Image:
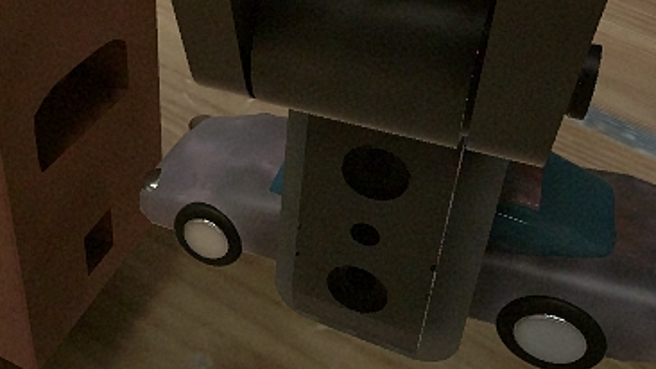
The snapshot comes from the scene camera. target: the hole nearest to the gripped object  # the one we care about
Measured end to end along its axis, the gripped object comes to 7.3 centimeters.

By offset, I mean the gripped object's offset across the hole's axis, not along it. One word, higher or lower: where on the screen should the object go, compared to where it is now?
higher
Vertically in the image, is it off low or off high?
Low
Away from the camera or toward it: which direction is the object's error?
Away from the camera.
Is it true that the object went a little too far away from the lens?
Yes
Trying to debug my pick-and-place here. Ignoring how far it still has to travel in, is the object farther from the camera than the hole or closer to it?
Farther
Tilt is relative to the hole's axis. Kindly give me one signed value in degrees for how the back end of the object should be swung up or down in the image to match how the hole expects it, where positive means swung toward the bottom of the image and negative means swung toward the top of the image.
+3.0°
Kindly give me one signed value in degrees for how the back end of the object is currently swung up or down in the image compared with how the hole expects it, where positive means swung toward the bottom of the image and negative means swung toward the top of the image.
-3.0°
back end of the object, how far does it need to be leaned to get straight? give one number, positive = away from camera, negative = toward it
+1.9°
